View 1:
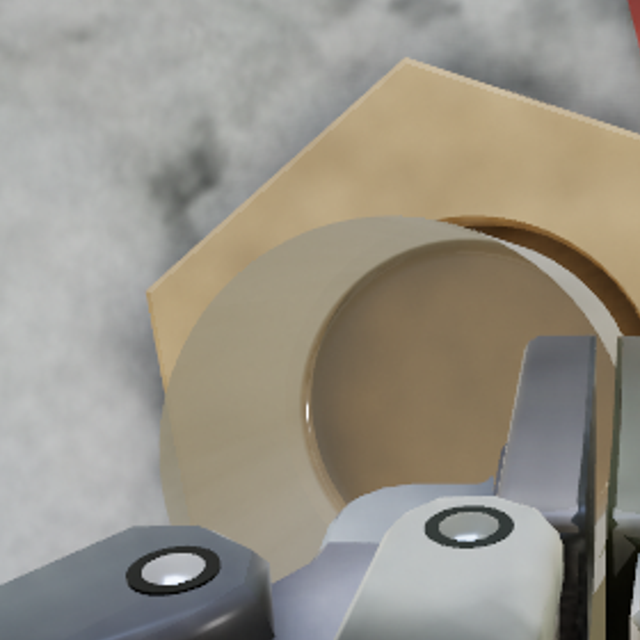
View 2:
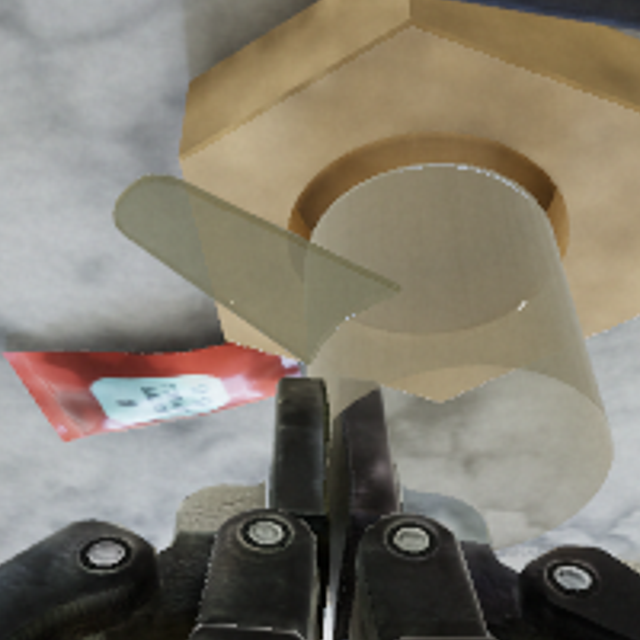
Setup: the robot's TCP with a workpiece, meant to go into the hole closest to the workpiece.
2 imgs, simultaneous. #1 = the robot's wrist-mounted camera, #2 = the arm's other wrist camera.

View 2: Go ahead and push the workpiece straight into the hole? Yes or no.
No. Swing the workpiece's rear end 3° left, pivoting on its leading end. Then guide it straight in.
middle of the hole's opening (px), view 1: [472, 406]
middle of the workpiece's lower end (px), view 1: [469, 408]
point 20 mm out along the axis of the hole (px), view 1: [454, 416]
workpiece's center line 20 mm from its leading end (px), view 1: [441, 425]
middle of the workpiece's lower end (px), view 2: [428, 254]
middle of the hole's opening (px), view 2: [427, 241]
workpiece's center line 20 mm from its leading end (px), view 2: [440, 336]
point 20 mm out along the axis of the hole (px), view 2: [433, 324]
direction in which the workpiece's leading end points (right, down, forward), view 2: [-0.05, -0.69, 0.72]
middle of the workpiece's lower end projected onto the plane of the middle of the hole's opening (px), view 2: [427, 240]
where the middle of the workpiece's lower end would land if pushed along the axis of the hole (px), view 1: [472, 406]
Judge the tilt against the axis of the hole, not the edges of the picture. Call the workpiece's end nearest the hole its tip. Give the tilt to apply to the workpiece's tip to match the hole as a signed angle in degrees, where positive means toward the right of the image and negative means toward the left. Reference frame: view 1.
-3°
